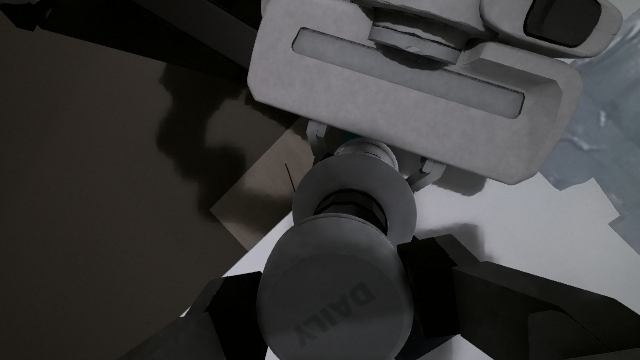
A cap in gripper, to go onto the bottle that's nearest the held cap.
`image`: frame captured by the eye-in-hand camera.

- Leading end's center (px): (333, 276)
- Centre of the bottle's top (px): (345, 239)
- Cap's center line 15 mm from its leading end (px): (333, 307)
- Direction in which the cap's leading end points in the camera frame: [0.04, -0.17, 0.98]
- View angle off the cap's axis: 29 degrees
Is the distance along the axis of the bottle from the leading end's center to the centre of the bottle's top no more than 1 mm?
No
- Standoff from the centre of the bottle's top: 33.8 mm
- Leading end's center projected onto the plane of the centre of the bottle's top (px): (345, 232)
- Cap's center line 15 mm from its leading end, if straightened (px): (324, 309)
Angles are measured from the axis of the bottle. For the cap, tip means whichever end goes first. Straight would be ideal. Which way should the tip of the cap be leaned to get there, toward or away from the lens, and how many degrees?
Toward the lens, 4°
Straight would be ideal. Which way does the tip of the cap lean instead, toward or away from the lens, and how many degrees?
Away from the lens, 4°
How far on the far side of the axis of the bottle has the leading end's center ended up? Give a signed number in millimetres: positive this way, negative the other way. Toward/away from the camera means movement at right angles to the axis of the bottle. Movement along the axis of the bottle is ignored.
-3.2
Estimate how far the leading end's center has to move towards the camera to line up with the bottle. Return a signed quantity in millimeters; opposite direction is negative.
-3.2
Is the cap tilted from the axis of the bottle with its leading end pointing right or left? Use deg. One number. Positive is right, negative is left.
-8
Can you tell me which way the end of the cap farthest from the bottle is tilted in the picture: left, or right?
Right
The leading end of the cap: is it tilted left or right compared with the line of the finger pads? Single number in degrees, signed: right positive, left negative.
0
